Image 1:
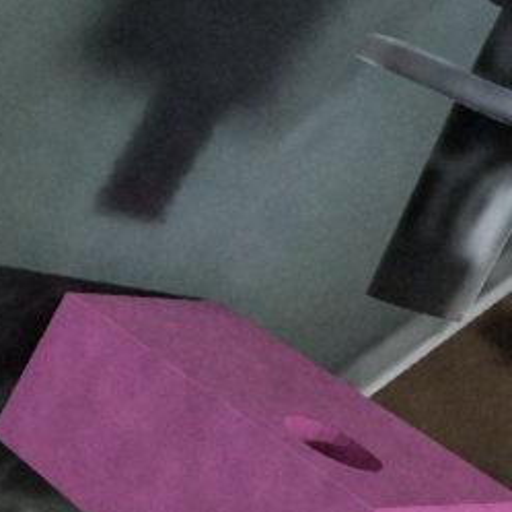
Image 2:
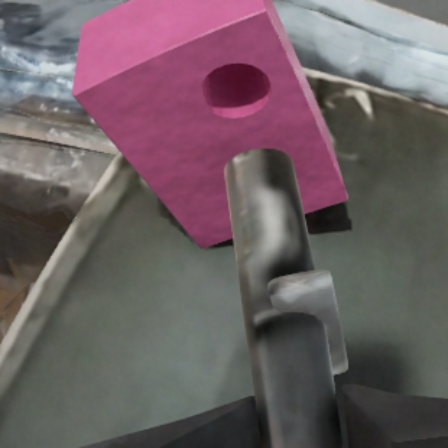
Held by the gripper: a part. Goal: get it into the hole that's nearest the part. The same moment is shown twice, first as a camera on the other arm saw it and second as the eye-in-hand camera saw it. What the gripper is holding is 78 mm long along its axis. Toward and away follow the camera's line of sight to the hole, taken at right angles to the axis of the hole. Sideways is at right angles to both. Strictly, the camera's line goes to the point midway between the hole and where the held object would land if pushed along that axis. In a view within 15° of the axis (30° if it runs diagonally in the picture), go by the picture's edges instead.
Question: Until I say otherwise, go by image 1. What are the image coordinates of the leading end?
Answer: [412, 308]

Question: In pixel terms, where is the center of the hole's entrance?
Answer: [333, 443]

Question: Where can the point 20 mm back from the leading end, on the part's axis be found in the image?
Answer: [462, 205]

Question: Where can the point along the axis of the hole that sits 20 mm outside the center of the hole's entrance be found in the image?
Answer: [391, 356]

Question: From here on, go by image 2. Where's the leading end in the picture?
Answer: [258, 167]

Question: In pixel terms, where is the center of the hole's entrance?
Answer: [235, 91]

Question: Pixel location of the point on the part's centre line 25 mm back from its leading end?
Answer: [274, 262]

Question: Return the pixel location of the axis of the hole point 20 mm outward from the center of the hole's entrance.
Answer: [244, 140]

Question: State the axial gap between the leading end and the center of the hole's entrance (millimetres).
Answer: 29.8

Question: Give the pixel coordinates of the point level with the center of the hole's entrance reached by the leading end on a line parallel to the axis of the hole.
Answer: [243, 91]

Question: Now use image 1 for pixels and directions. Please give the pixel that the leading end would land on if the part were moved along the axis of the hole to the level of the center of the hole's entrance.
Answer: [323, 441]

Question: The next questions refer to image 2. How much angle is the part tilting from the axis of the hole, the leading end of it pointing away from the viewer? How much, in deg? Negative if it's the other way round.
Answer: -10

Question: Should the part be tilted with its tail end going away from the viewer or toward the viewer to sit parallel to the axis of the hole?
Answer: toward

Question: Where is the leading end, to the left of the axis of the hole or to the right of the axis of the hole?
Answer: right

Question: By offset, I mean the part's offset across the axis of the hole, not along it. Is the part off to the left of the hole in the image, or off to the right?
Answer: It's off to the right.

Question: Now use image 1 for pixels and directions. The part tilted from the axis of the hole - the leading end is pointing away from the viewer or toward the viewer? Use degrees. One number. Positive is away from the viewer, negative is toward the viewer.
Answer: -7
